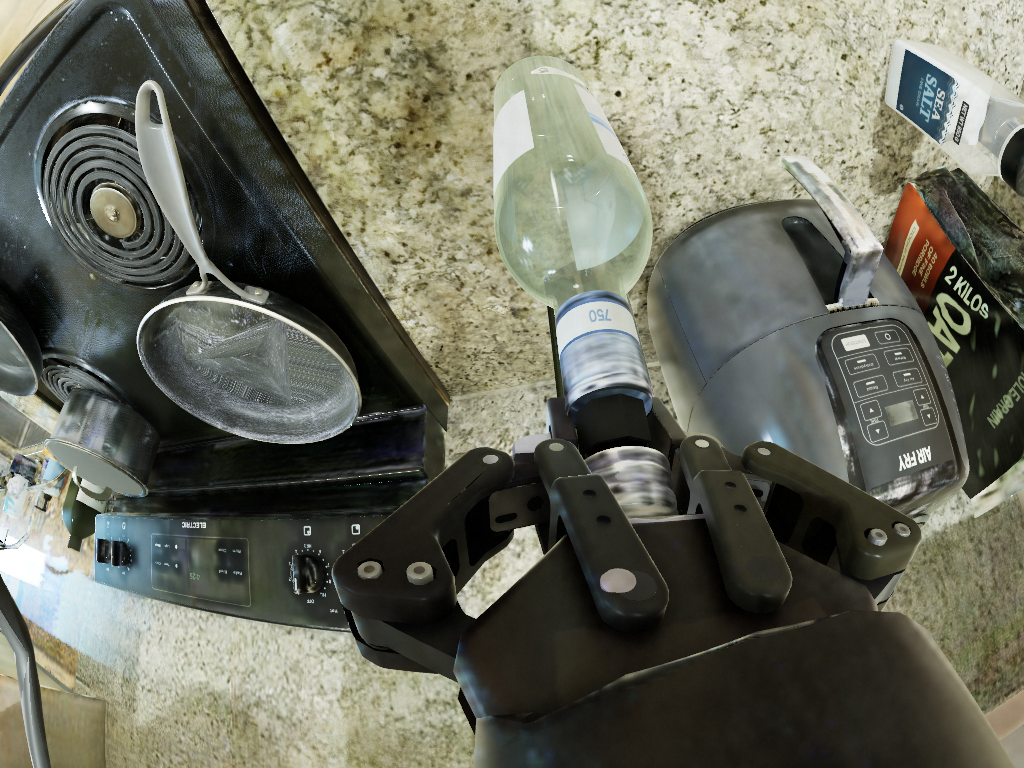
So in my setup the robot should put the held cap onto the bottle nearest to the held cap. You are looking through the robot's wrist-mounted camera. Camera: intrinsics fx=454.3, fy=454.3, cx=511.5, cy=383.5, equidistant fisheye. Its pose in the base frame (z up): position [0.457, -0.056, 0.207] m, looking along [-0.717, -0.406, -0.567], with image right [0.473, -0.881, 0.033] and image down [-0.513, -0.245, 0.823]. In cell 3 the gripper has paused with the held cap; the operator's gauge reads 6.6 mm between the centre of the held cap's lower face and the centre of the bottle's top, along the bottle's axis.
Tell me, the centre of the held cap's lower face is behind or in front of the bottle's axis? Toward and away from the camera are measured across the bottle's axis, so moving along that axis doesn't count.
In front
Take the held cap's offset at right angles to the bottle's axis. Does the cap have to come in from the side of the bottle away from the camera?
No
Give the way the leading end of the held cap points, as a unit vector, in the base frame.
[-0.06, -0.09, -0.99]
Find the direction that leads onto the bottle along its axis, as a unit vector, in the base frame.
[0.00, 0.00, -1.00]
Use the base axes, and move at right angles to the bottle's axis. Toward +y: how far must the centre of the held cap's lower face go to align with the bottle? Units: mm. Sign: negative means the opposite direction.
-1
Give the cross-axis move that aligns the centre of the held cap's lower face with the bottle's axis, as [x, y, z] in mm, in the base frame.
[-1.6, -0.8, 0.0]
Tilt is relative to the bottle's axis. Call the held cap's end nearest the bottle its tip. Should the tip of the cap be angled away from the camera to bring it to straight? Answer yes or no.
no
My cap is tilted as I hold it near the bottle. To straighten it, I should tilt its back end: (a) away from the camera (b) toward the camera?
a
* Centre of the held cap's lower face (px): x=621, y=470
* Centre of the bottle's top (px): x=617, y=454
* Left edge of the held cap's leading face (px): x=574, y=477
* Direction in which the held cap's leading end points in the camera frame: [0.02, -0.77, 0.64]
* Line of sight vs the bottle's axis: 65.6 degrees
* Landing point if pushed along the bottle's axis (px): x=618, y=451
